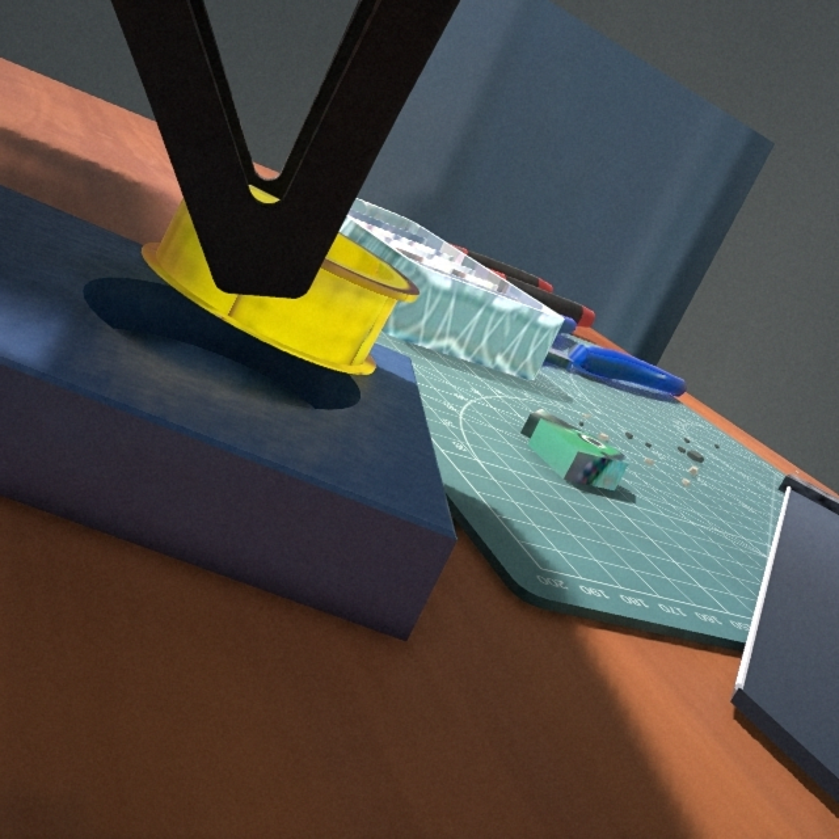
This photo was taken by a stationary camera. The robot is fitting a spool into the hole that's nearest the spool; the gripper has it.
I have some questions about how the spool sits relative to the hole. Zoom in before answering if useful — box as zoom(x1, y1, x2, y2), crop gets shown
zoom(70, 70, 540, 540)
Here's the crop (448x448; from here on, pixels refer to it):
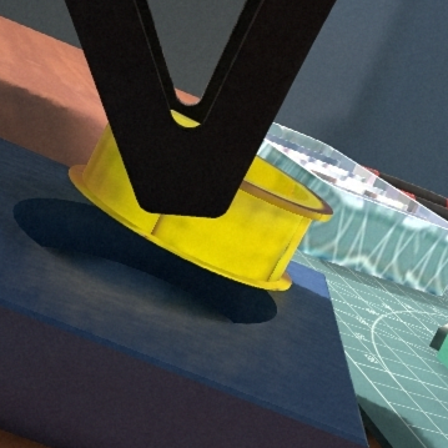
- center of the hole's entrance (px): (150, 257)
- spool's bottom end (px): (183, 227)
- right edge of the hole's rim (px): (277, 309)
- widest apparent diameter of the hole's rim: 283 px
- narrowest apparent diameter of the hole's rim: 73 px
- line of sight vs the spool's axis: 79°
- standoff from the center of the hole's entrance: 4 mm
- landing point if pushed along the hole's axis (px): (175, 247)
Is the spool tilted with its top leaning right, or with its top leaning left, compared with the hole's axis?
right
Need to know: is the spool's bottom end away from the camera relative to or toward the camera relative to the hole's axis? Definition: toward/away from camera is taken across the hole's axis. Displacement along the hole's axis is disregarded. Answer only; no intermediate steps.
away
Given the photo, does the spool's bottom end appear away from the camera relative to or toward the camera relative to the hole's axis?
away
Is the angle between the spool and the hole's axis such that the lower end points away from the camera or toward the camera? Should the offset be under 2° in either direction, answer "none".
none
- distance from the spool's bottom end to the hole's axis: 15 mm
